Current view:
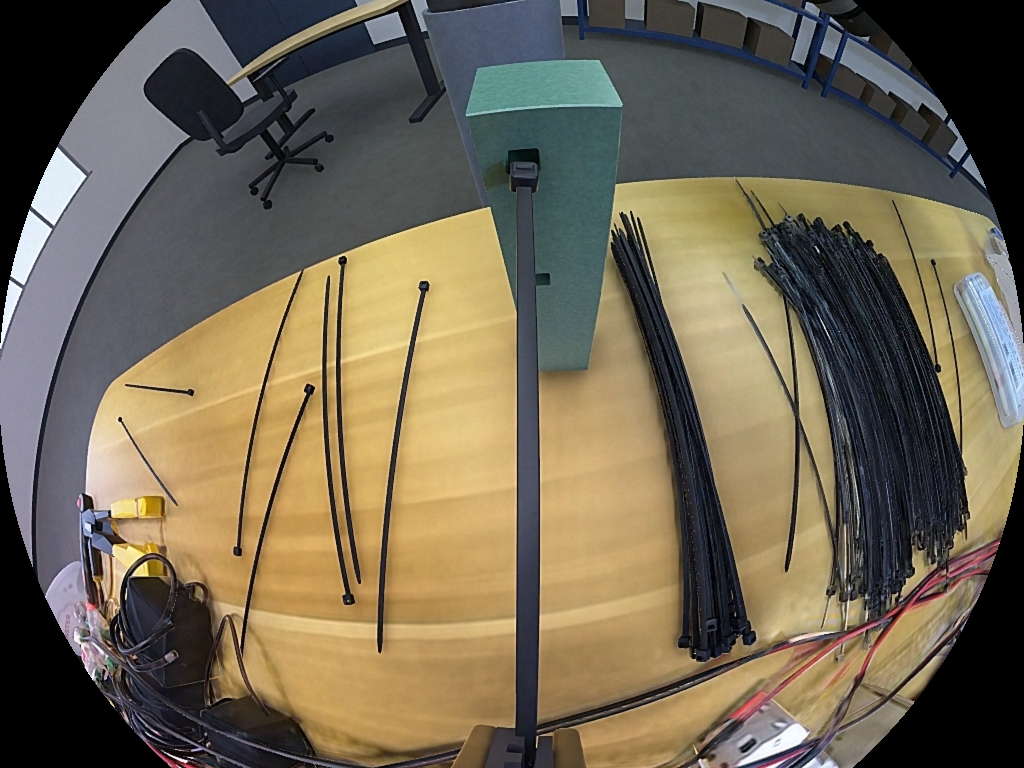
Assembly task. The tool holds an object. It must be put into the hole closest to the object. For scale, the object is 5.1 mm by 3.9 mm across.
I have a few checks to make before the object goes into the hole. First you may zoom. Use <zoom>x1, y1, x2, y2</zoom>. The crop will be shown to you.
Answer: <zoom>480, 110, 620, 250</zoom>
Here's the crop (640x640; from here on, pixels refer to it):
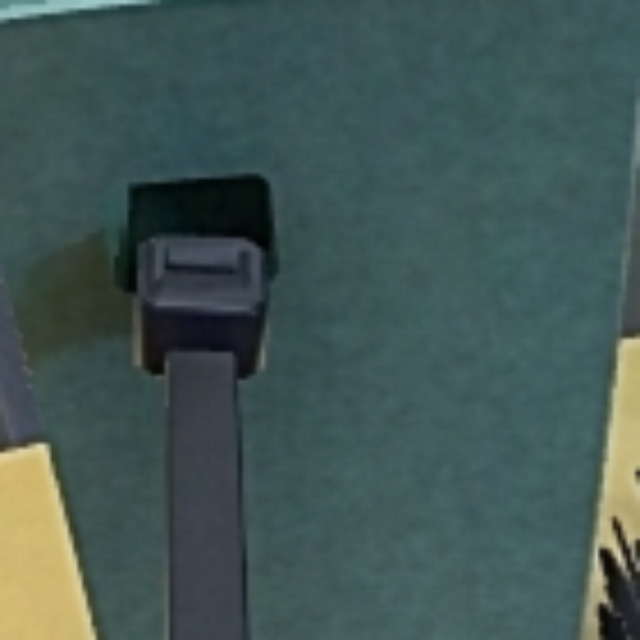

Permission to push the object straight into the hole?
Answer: Not yet. Turn the object 10 degrees counterclockwise, as seen from its tail end. Then push it straight in.

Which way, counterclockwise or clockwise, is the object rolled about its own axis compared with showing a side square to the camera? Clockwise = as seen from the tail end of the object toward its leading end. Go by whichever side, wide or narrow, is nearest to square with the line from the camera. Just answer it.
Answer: Clockwise

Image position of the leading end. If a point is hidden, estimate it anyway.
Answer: (199, 268)

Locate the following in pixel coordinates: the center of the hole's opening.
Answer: (190, 234)

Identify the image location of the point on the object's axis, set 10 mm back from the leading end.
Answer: (204, 423)

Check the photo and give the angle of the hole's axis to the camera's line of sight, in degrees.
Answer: 35

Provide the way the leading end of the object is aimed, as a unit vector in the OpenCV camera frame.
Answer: [0.00, -0.95, 0.31]

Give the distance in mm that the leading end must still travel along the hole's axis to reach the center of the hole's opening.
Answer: 2.5 mm

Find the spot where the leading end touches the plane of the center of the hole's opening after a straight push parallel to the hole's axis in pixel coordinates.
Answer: (199, 235)

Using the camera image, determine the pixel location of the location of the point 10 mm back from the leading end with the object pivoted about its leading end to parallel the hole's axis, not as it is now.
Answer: (201, 420)
